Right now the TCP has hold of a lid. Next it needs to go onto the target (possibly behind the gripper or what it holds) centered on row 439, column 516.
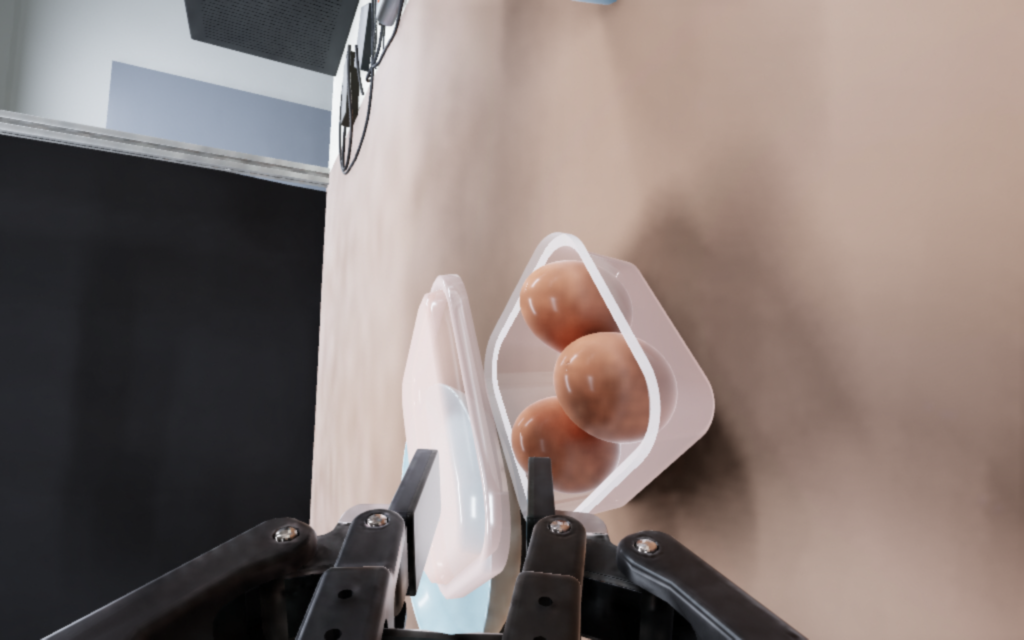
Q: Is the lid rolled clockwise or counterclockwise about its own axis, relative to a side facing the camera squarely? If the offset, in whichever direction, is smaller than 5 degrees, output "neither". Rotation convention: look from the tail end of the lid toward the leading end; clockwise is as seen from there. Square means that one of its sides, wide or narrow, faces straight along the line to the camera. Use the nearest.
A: counterclockwise
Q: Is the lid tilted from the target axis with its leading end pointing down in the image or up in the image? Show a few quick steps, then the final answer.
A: Leading end at (454, 437)
10 mm back along its center line: (428, 440)
If it were straight, that would be at (429, 439)
The difference has a component of 1.7 px down in the image
At about 2.73 px/mm, that's 1.7 / 2.73 = 0.6 mm
Its tail end leans asin(0.6 / 10) = 3° that way, so its leading end points up in the image
Answer: up
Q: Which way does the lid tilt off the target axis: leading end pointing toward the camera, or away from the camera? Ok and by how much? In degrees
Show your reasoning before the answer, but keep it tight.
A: If it were straight, the lid would be seen about 69° from end-on
It's seen about 77° from end-on
Its tail end leans 77 - 69 = 8° away from the camera, so its leading end points toward the camera
Answer: toward, 8 degrees
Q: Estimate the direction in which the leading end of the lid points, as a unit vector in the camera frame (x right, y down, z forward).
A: [0.94, -0.03, 0.34]
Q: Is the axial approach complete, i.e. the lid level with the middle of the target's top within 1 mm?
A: no
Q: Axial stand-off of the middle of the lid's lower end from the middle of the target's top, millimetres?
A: 26.4 mm
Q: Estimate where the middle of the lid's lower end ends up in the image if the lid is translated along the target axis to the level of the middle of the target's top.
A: (515, 434)
